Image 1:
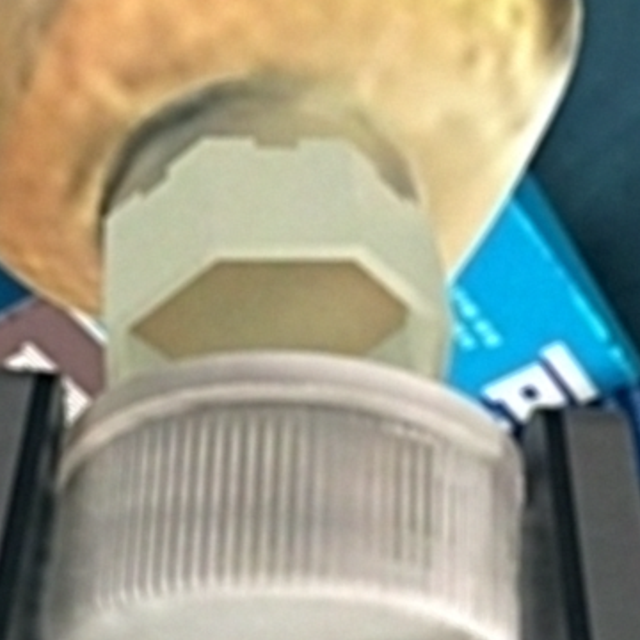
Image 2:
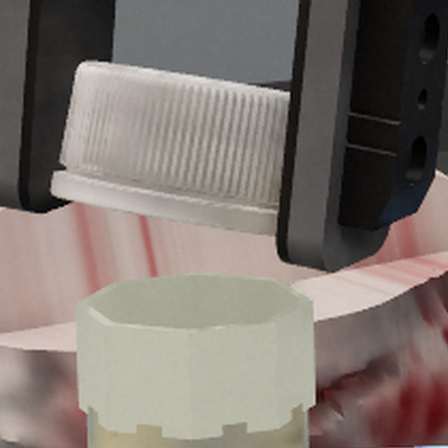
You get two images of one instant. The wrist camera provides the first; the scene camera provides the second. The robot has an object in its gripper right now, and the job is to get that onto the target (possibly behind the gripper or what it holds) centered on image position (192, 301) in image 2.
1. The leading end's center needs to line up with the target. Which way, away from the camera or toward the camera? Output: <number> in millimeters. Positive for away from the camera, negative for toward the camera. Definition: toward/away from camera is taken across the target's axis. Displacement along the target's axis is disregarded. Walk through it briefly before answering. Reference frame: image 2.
Image 2: leading end at [188, 217], target at [192, 301]
Image 1: leading end at [290, 475], target at [280, 380]
Let g be the gap along the axis, d the offset away from image 2's camera, and s the offset to the right in image 2
s ≈ -0.1 mm
In image 2 it looks 11.0 mm out along the axis: 0.97 g + 0.26 d = 11.0
In image 1 it looks 7.7 mm out along the axis: 0.69 g + 0.69 d + 0.23 s = 7.7
Solving: g = 11.4 mm, d = -0.2 mm
Final answer: 0.2
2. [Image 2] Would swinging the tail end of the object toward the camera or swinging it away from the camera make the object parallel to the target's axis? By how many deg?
Toward, 11°
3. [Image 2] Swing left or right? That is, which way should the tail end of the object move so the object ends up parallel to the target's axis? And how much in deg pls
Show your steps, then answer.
Leading end at [188, 217]
10 mm back along its center line: [201, 141]
If it were straight, that would be at [185, 142]
The difference has a component of 15.3 px right
At about 7.64 px/mm, that's 15.3 / 7.64 = 2.0 mm
Its tail end leans asin(2.0 / 10) = 12° that way, so its leading end points left
Final answer: Left, 12°
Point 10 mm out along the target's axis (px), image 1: [289, 464]
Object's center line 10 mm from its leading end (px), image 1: [285, 589]
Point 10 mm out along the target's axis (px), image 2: [189, 227]
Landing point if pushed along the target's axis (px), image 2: [191, 301]
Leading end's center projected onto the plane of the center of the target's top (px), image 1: [280, 377]
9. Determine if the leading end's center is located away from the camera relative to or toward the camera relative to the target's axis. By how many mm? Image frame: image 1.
Toward, 0.3 mm
